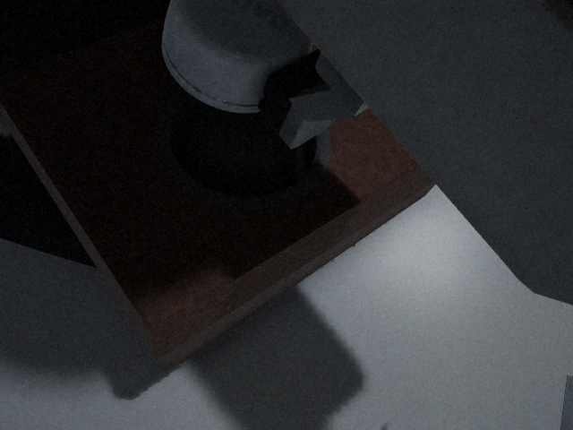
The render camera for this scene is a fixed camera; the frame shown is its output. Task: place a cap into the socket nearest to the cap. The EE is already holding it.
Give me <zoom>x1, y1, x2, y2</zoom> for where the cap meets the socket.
<zoom>120, 0, 400, 280</zoom>
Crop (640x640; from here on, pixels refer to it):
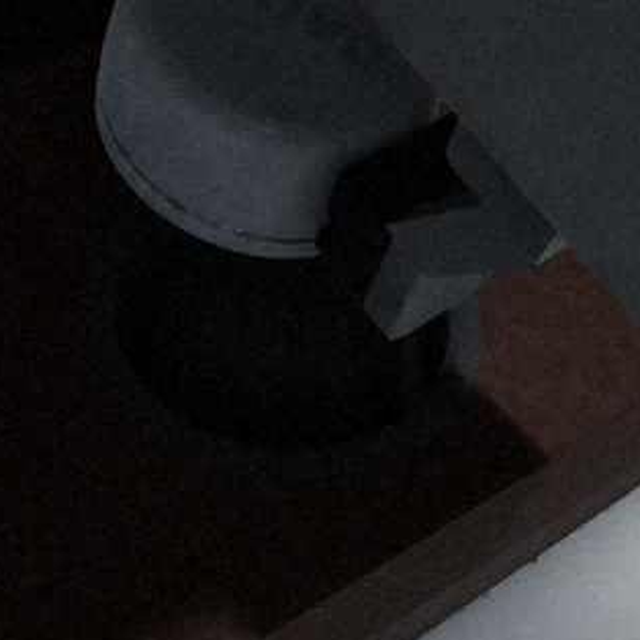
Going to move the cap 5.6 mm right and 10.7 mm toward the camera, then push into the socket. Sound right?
No. Tilt the cap's back end 11° left and 5° away from the camera, pivoting on its leading end. Then make that move, and push it straight in.
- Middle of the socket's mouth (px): (284, 309)
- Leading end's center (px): (256, 128)
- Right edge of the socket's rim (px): (449, 325)
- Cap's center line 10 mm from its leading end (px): (275, 72)
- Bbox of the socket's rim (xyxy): [114, 188, 449, 448]
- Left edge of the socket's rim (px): (115, 293)
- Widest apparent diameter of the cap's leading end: 324 px
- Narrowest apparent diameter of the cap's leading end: 236 px
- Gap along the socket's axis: 21.8 mm
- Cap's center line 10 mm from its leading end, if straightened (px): (260, 64)
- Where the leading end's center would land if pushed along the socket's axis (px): (249, 247)
